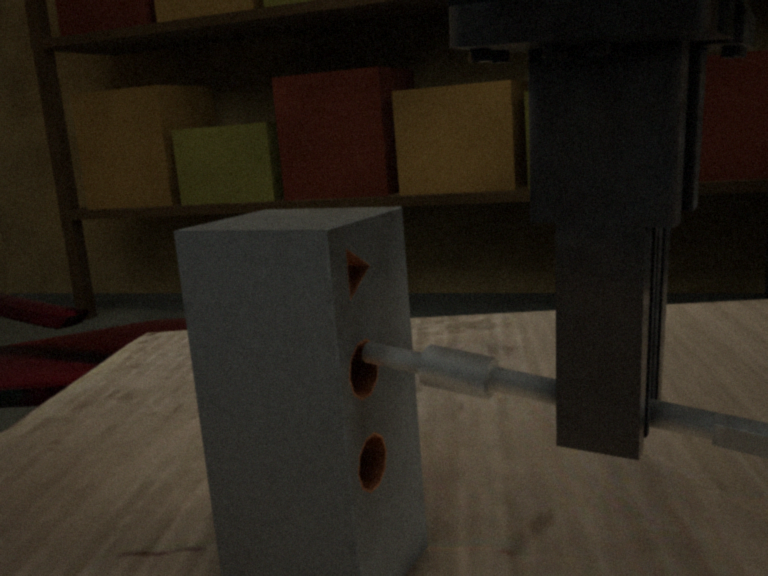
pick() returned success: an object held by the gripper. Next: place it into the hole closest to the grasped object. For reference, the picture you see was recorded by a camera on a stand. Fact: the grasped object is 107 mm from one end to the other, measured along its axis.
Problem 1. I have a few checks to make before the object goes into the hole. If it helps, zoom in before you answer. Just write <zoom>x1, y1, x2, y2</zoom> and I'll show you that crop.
<zoom>320, 270, 530, 480</zoom>
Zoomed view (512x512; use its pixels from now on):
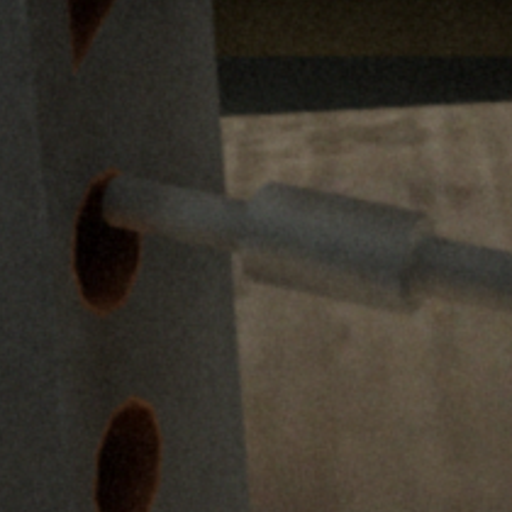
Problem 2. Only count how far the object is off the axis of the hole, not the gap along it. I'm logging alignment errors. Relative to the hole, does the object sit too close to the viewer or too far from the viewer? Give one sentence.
It sits too close to the viewer.
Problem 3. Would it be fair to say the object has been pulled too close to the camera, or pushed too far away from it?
pulled
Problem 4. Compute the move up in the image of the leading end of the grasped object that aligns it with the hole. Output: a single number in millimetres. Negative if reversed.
-4.0
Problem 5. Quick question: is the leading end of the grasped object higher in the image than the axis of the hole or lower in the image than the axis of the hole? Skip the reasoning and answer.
higher
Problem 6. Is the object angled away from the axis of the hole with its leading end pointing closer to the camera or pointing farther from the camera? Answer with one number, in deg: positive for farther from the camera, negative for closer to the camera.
-1
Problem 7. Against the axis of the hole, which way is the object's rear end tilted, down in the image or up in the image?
down
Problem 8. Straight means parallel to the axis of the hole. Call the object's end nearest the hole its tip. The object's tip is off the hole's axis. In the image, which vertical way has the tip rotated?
Up
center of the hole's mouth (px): (108, 242)
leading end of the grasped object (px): (114, 199)
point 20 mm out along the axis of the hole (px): (303, 259)
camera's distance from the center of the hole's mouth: 18.2 cm
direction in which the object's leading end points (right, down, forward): [-0.88, -0.15, 0.46]
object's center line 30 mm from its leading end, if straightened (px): (419, 222)
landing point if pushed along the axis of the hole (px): (104, 198)
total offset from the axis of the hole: 4.2 mm
